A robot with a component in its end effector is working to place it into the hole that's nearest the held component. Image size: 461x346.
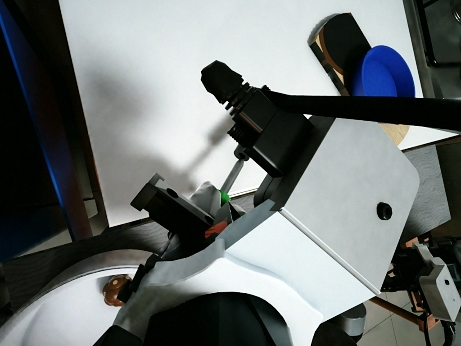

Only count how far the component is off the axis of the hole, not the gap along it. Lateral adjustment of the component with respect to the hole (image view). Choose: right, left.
Left
